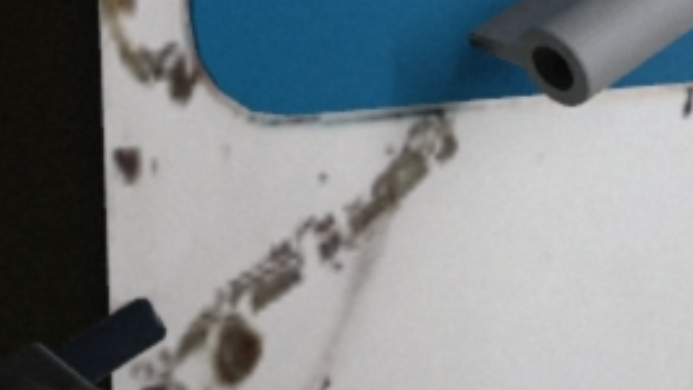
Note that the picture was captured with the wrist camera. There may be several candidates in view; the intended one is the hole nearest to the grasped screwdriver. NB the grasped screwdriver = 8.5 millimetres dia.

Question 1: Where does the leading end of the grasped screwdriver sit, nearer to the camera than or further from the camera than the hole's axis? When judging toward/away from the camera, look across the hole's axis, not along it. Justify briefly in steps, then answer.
Leading end at [157, 314], hole at [552, 68]
Gap along the axis ≈ 86.4 mm
Pushed straight in, it lands at [526, 63]
Its miss has a component of 17.4 px further from the camera
Scale that way ≈ 2.92 px/mm
Offset = 17.4 / 2.92 = 6.0 mm
=> further
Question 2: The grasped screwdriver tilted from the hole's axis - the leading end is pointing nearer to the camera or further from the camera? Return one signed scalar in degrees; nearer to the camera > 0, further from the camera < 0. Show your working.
If it were straight, the grasped screwdriver would be seen about 81° from end-on
It's seen about 93° from end-on
Its back end leans 93 - 81 = 12° further from the camera, so its leading end points nearer to the camera
=> 12
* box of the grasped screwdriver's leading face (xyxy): [143, 293, 170, 335]
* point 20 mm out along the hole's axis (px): [470, 124]
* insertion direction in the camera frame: [0.83, -0.52, 0.20]
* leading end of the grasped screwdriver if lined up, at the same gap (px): [173, 328]
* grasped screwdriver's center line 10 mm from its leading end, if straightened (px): [110, 346]
